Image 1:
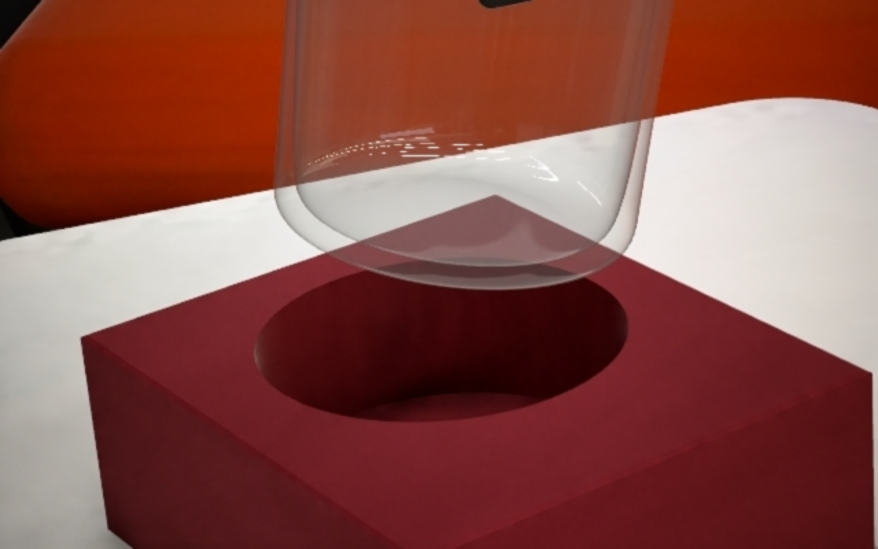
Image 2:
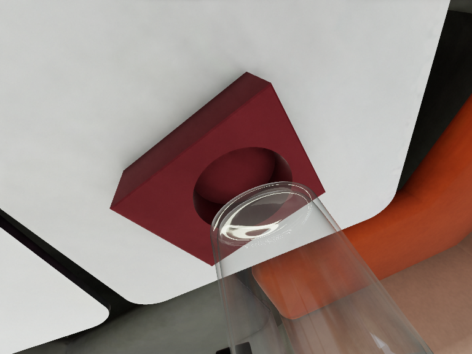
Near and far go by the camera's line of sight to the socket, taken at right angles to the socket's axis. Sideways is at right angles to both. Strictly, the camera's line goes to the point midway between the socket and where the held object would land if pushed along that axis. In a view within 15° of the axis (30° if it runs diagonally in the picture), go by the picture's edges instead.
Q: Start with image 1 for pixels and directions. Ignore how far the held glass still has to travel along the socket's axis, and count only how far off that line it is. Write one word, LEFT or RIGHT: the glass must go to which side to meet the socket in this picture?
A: LEFT
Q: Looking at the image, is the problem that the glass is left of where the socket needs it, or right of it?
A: It's right of it.
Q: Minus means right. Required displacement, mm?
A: 4 mm
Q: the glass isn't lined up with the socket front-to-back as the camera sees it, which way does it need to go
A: forward, toward the camera
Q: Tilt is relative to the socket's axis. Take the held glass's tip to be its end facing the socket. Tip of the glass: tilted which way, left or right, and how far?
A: 10° to the left
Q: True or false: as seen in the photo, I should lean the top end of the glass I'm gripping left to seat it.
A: True
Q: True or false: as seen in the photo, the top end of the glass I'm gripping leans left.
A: False
